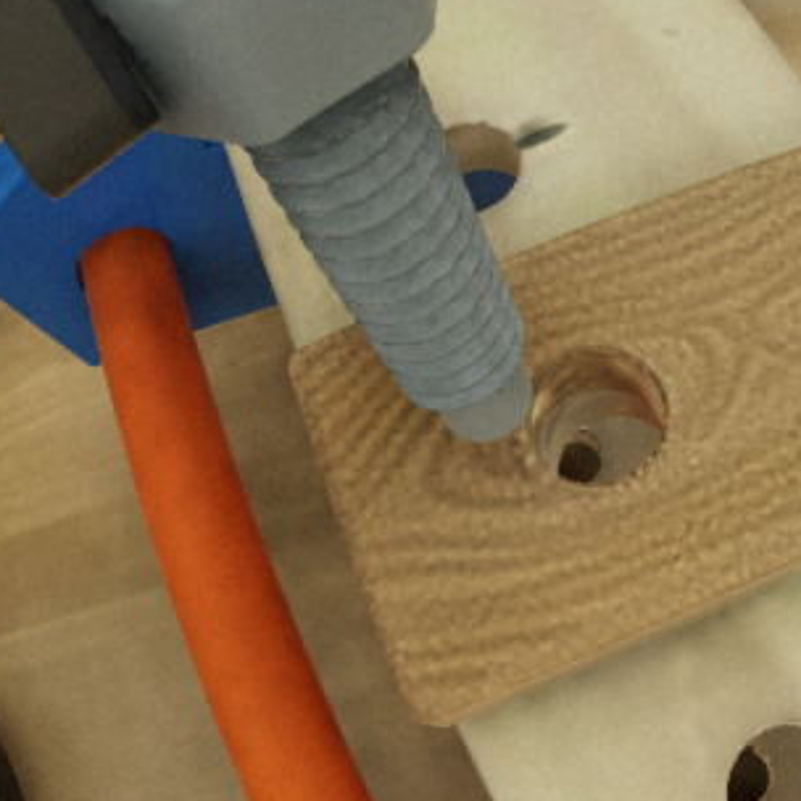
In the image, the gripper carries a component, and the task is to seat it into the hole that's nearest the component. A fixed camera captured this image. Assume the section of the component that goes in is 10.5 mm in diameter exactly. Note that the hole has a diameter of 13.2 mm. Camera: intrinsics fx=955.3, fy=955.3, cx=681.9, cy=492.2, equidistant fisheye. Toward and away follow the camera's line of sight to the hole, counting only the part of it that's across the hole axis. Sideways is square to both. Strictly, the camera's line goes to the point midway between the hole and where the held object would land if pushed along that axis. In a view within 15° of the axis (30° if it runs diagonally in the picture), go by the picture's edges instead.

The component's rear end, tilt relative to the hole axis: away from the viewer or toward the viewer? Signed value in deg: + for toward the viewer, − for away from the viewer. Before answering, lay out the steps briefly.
Leading end at (488, 402)
30 mm back along its center line: (364, 173)
If it were straight, that would be at (397, 225)
The difference has a component of 64.7 px away from the viewer
At about 12.75 px/mm, that's 64.7 / 12.75 = 5.1 mm
Its rear end leans asin(5.1 / 30) = 10° that way, so its leading end points toward the viewer
Answer: -10
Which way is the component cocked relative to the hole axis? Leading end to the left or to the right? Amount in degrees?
Right, 2°
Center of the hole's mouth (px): (593, 414)
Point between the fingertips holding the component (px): (283, 25)
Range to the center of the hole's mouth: 9.0 cm
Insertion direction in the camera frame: [0.00, 0.27, 0.96]
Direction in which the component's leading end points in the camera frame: [0.09, 0.40, 0.91]
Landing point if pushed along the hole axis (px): (501, 426)
